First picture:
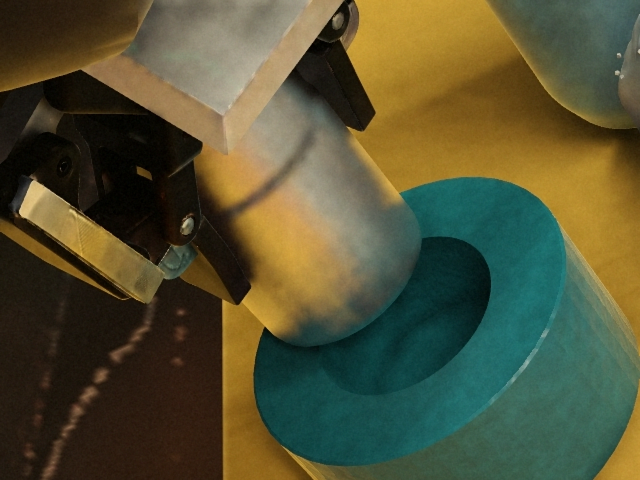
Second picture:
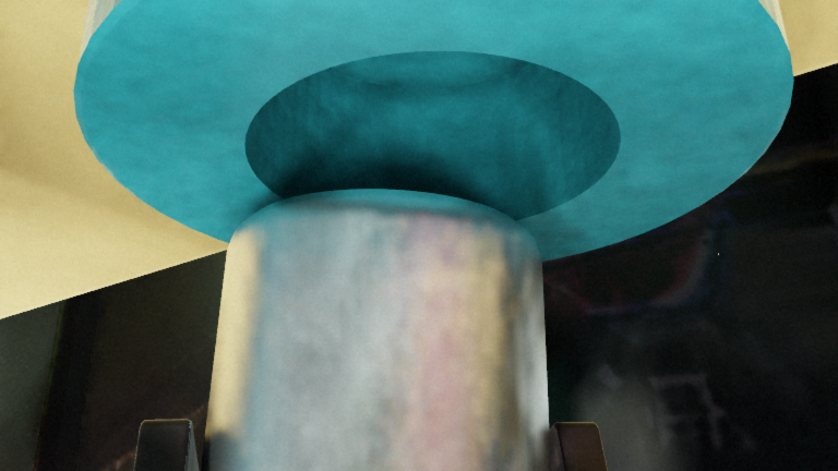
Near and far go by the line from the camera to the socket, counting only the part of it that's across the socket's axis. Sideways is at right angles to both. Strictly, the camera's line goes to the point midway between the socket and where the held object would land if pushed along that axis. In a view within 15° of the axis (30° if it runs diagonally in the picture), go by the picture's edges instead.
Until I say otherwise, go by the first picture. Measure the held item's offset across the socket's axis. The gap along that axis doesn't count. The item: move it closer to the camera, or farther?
Closer
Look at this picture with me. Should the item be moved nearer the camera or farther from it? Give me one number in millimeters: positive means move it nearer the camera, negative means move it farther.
+23.4 mm
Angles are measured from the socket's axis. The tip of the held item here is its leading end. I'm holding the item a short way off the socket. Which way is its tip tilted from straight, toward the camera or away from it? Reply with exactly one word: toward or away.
toward
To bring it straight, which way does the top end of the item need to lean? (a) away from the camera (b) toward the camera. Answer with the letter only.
b
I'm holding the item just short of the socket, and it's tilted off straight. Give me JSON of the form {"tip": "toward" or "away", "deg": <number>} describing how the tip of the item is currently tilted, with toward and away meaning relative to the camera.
{"tip": "toward", "deg": 5}
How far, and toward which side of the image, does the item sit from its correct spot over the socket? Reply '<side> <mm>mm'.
left 5.6mm
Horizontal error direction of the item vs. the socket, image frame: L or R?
L
